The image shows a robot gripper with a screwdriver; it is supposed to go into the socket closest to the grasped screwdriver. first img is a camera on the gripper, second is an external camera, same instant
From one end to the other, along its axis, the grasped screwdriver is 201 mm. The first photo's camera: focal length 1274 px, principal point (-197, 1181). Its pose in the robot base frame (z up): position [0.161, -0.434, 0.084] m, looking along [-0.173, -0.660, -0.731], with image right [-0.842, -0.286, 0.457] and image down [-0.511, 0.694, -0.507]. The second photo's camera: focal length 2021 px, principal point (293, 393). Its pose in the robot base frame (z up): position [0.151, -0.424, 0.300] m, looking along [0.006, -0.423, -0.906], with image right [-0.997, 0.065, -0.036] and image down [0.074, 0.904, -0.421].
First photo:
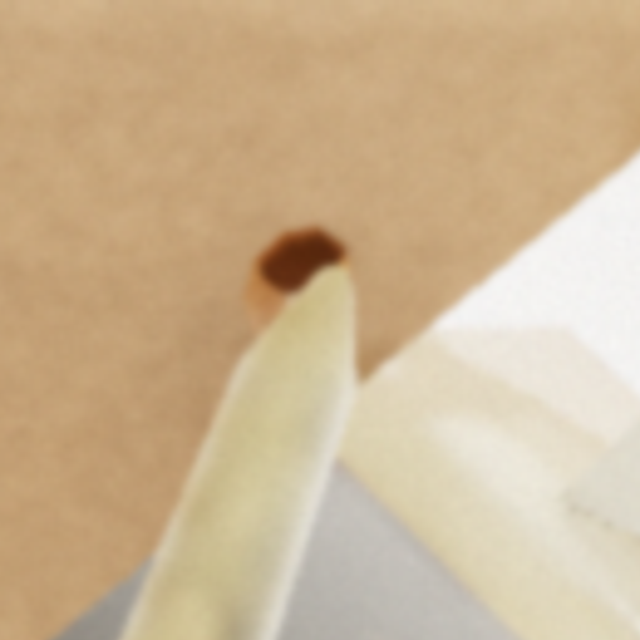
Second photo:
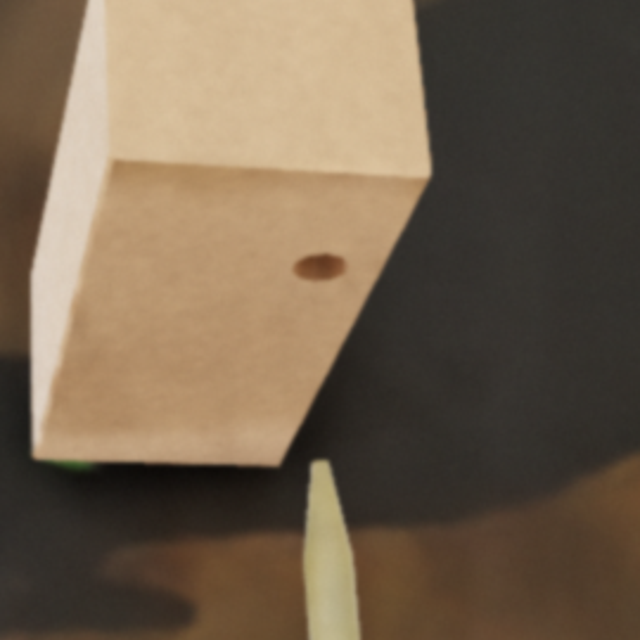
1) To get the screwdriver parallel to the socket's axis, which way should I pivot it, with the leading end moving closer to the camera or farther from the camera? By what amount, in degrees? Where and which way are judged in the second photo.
Farther, 13°
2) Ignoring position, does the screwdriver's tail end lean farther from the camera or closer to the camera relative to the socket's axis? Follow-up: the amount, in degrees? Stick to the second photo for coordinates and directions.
Farther, 13°
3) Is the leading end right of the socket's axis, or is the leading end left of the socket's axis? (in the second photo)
Left
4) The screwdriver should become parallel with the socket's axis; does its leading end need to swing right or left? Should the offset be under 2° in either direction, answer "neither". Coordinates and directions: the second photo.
neither
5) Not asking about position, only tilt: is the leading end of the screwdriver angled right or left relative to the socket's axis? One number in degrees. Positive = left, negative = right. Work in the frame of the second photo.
+1
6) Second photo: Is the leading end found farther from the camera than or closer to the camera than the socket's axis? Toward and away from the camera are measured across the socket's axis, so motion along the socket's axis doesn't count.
Closer
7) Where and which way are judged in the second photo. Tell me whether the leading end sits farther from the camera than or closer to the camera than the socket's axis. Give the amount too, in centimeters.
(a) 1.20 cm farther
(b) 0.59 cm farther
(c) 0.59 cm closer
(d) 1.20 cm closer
c
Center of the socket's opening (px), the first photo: (297, 290)
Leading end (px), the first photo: (331, 285)
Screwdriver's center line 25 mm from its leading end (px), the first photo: (237, 544)
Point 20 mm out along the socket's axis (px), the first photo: (287, 364)
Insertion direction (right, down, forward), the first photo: [0.29, -0.69, 0.66]
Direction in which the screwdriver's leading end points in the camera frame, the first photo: [0.37, -0.80, 0.48]
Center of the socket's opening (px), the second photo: (320, 267)
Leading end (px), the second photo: (319, 462)
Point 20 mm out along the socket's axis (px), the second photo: (331, 405)
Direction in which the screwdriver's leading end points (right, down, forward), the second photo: [-0.09, -0.97, 0.21]
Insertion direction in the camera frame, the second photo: [-0.06, -0.90, 0.42]
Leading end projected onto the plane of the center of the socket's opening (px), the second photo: (303, 247)
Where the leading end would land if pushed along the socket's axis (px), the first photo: (336, 185)
